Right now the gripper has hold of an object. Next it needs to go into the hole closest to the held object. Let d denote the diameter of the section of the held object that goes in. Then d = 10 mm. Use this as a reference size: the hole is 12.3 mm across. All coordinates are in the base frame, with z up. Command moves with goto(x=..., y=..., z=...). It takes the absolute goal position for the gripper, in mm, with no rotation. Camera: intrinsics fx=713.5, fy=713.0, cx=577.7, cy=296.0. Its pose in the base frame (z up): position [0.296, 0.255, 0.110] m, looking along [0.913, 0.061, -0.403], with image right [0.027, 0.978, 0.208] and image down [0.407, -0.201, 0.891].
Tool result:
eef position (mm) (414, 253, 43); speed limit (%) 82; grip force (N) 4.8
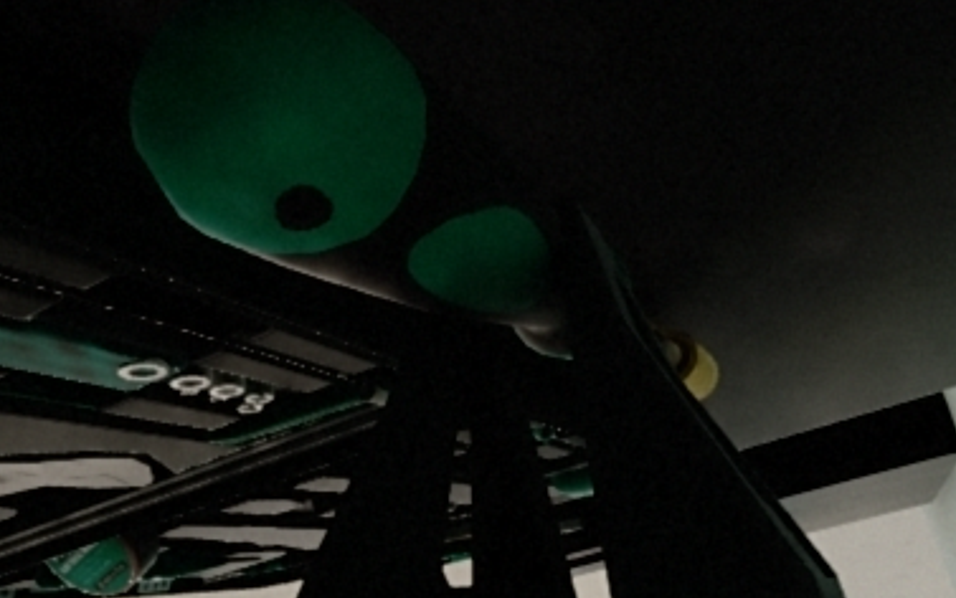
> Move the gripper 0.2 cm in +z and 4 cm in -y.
goto(x=414, y=213, z=45)
